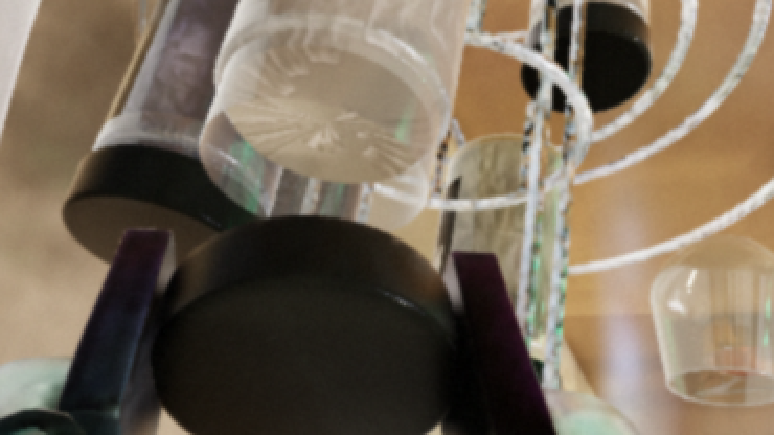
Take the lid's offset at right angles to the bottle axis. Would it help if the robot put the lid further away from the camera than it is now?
No
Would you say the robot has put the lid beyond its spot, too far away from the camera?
Yes
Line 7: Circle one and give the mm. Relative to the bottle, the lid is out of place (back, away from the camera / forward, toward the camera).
Back, away from the camera, 1.9 mm
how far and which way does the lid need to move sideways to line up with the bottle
5.2 mm left
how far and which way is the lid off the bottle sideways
5.2 mm right
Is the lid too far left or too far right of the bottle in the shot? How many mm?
Right, 5.2 mm
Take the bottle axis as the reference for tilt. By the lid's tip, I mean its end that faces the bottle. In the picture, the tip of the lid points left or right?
left
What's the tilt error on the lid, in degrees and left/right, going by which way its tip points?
8° left
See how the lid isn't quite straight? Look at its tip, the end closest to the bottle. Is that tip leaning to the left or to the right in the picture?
Left
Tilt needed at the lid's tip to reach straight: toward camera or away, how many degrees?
Toward, 22°
